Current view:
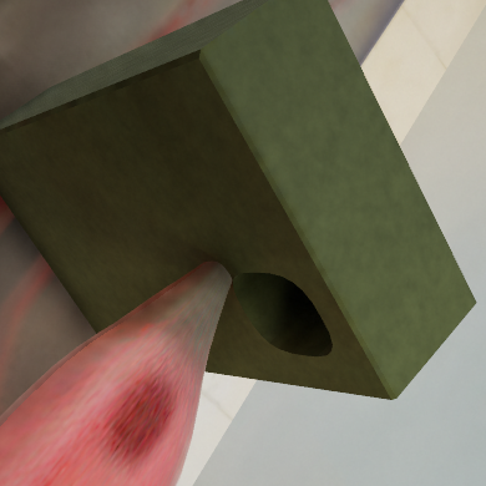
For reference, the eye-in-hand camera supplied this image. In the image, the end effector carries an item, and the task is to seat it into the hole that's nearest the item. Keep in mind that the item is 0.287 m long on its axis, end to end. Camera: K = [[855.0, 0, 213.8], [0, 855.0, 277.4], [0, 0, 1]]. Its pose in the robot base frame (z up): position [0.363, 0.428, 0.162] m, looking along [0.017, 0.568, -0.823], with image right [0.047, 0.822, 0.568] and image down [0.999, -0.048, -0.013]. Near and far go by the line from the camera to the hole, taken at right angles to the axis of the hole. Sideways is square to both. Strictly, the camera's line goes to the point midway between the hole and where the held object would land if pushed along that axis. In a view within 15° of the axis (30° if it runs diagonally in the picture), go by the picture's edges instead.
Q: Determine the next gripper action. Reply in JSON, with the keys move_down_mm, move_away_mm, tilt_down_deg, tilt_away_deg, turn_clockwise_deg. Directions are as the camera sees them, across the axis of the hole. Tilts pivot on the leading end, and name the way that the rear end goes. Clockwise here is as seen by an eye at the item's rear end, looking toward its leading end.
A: {"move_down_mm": 9.5, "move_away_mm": -3.7, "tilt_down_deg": -8, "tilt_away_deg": 6, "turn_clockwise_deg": 0}
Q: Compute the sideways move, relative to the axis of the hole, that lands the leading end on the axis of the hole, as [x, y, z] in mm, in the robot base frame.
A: [5.9, 4.0, 7.3]
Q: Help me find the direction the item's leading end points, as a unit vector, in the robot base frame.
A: [-0.62, 0.77, -0.15]
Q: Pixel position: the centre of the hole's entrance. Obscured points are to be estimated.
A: (280, 314)
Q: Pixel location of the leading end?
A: (216, 272)
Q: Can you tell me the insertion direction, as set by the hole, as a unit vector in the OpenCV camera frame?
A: [0.65, -0.60, 0.46]
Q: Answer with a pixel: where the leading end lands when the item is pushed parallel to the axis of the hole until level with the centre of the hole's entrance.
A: (218, 270)
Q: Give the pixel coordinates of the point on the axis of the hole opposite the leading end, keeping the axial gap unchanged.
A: (278, 317)
